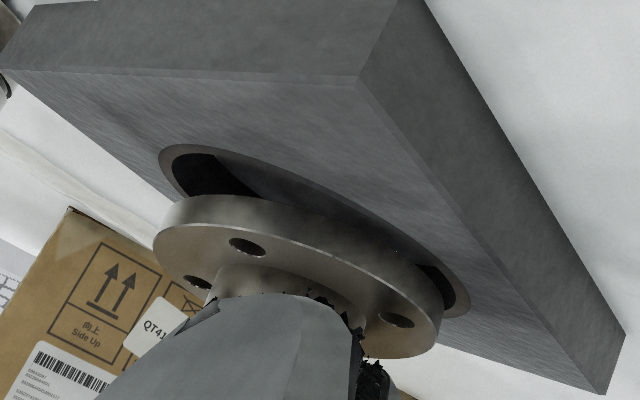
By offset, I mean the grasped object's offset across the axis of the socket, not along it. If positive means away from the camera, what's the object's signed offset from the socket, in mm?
-1.2 mm

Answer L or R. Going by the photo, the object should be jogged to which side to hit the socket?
L

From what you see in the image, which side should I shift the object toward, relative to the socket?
The left

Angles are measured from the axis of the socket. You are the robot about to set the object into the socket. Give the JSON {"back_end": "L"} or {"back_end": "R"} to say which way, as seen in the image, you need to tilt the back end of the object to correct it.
{"back_end": "L"}

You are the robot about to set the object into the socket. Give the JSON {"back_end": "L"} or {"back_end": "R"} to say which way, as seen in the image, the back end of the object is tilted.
{"back_end": "R"}

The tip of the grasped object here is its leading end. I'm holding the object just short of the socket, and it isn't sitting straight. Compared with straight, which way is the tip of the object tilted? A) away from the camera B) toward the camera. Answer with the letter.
A
